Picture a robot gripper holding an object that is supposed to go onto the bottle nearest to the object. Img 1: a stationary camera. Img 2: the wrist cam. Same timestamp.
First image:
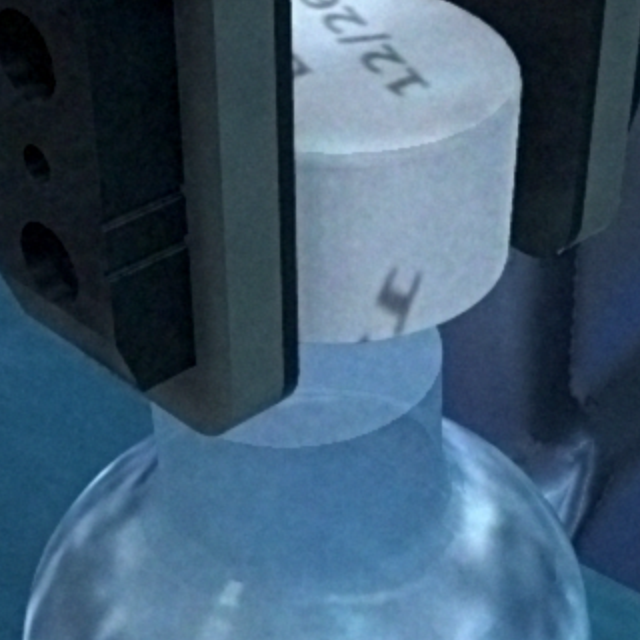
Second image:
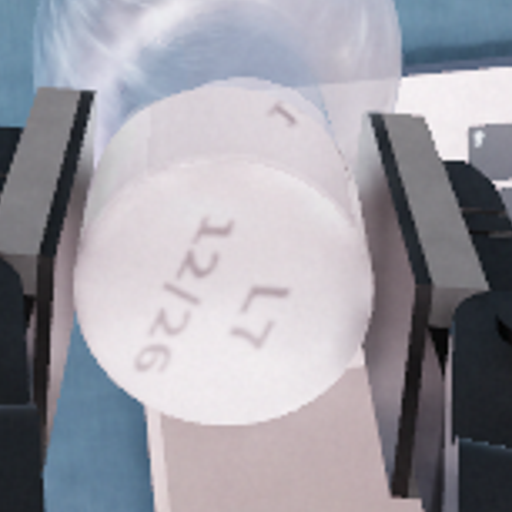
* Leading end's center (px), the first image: (319, 239)
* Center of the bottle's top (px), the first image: (296, 351)
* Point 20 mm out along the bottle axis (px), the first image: (283, 156)
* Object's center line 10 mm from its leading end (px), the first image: (321, 134)
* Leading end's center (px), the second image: (222, 213)
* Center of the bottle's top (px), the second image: (239, 173)
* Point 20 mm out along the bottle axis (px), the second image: (254, 263)
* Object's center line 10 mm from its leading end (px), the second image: (222, 261)
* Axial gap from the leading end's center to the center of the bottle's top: 10.7 mm
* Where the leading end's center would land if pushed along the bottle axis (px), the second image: (216, 167)
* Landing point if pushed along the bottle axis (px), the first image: (325, 339)
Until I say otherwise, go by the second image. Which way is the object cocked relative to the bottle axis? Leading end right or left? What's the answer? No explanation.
Right
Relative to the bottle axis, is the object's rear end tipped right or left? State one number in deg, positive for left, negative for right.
4
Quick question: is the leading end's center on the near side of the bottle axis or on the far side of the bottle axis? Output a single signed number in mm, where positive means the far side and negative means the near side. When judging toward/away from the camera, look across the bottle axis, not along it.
-1.2
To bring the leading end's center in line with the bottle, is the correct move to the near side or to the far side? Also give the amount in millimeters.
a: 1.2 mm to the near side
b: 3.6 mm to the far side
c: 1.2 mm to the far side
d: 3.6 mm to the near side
c
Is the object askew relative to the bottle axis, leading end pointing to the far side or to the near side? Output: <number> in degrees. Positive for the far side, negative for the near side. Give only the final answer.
1
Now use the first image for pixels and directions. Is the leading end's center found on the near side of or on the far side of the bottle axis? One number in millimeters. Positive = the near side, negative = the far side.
-1.5
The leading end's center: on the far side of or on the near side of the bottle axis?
Far side
